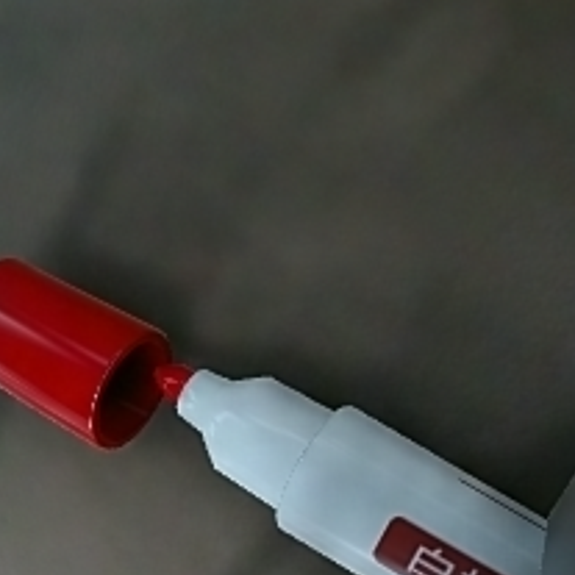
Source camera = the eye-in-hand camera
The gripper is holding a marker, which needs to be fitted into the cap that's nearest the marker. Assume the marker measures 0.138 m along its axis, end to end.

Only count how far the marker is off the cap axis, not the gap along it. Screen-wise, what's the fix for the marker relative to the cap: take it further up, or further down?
Take it further down on the screen.

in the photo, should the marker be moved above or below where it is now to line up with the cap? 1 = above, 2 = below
2

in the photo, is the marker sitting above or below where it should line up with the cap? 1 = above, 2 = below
1

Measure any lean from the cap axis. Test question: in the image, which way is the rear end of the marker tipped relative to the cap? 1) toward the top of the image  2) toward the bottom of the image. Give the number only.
2
